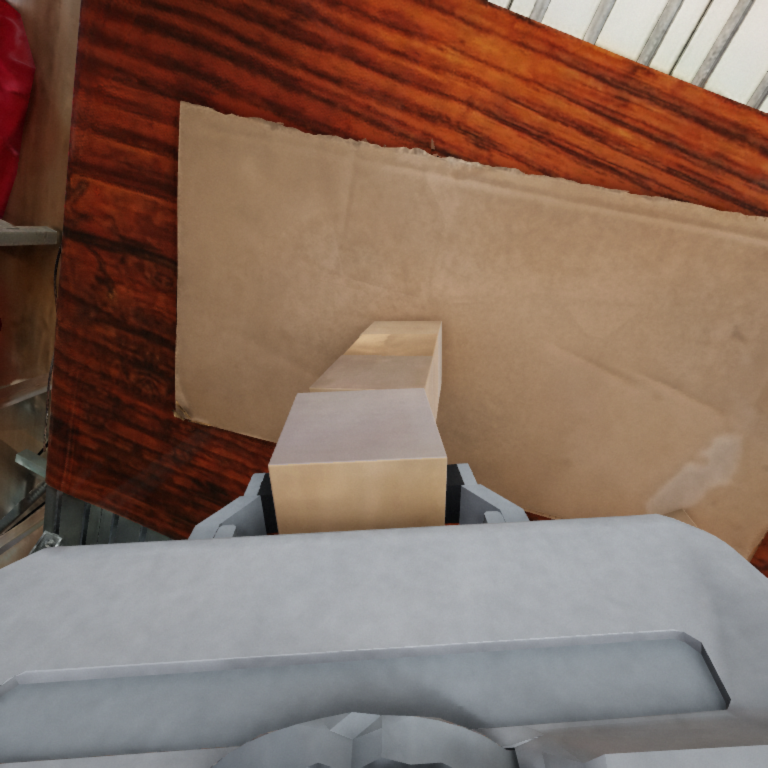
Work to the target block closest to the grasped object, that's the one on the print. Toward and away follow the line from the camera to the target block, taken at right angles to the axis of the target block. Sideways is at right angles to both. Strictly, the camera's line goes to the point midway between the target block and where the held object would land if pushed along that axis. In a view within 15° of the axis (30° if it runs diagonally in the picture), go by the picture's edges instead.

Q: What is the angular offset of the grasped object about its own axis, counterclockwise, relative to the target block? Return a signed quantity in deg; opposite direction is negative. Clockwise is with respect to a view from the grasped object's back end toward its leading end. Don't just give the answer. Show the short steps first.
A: Across its leading end, its midline runs from [303, 449] to [423, 445]
Matched to the target block, that would run from [303, 450] to [423, 444]
So it's rolled about 1° clockwise
Answer: -1

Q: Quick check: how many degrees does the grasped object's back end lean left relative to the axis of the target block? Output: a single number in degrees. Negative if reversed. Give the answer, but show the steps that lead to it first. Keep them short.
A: Leading end at [363, 447]
50 mm back along its center line: [361, 516]
If it were straight, that would be at [333, 512]
The difference has a component of 27.6 px right
At about 2.68 px/mm, that's 27.6 / 2.68 = 10.3 mm
Its back end leans asin(10.3 / 50) = 12° that way, so its leading end points left
Answer: -12

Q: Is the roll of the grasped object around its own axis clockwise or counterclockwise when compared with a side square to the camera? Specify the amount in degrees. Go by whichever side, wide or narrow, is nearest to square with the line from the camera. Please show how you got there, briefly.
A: Across its leading end, its midline runs from [303, 449] to [423, 445]
Square to the camera, that would run from [303, 446] to [423, 448]
So it's rolled about 4° counterclockwise
Answer: 4° counterclockwise

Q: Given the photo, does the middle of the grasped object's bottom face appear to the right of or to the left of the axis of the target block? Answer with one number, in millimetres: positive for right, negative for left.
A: -1.7

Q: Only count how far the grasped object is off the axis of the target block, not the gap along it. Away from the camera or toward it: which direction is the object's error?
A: Toward the camera.

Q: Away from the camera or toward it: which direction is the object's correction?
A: Away from the camera.
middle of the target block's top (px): [368, 445]
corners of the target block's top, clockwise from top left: [307, 387], [425, 390], [426, 500], [319, 492]
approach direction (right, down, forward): [0.18, -0.34, 0.92]
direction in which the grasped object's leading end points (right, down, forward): [-0.03, -0.38, 0.93]
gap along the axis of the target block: 9.2 mm
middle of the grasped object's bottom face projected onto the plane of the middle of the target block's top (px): [367, 438]
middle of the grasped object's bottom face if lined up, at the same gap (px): [364, 454]
